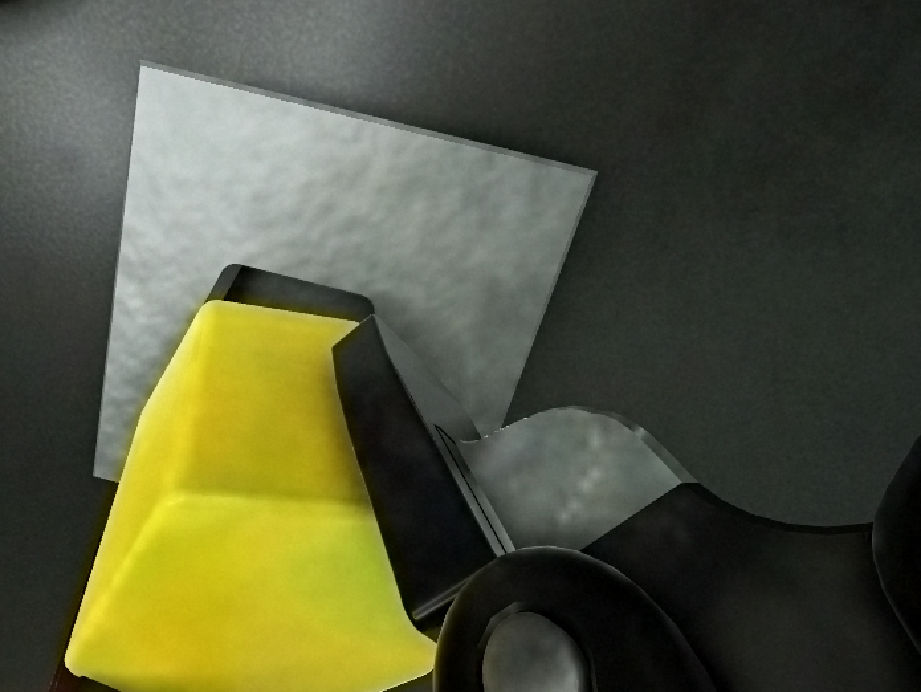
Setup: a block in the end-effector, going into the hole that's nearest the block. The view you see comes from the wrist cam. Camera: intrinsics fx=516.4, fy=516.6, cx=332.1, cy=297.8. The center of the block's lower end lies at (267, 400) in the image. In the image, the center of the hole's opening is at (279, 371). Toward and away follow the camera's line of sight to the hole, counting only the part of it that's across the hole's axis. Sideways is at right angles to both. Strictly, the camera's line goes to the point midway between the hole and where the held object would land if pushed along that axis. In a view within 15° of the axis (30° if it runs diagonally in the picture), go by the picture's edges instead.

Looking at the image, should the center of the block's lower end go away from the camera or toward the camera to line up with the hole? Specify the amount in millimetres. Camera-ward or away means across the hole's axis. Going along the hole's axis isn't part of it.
away, 0.4 mm
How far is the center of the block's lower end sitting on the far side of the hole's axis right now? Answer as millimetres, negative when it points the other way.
-0.4
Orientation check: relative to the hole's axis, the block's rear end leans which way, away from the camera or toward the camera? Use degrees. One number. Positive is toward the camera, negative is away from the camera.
-3
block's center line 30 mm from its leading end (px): (273, 551)
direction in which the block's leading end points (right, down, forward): [-0.13, -0.43, 0.89]
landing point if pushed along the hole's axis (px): (280, 370)
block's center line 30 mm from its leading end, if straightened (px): (213, 521)
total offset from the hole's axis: 0.4 mm
